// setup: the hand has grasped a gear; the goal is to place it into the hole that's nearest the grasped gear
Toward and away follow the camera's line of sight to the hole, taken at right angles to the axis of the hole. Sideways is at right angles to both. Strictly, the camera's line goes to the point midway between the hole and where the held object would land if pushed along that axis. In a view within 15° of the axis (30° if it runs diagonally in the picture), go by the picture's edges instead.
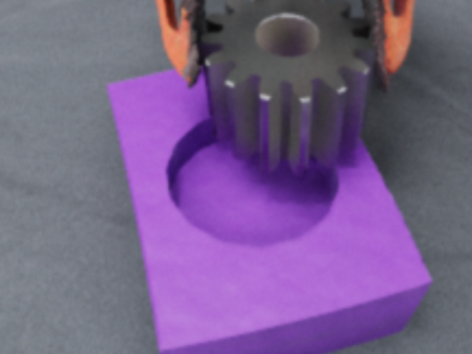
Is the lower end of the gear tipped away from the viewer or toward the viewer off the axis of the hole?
away

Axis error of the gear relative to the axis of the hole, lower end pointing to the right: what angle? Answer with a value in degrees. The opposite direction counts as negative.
2

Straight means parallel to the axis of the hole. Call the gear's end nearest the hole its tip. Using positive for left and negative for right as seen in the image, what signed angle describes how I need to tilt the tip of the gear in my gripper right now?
2°

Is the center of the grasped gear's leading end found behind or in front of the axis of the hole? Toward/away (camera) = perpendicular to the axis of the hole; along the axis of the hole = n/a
behind

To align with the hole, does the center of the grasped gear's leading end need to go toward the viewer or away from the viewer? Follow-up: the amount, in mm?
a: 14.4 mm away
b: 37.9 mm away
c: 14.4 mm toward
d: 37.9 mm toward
c

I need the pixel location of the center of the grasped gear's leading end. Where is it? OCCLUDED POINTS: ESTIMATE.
(287, 112)

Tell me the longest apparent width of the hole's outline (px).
172 px

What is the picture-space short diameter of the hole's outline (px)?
137 px

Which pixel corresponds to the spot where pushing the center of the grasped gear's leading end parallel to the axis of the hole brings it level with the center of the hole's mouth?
(286, 132)

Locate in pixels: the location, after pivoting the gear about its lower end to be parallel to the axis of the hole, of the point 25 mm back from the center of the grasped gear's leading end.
(291, 33)
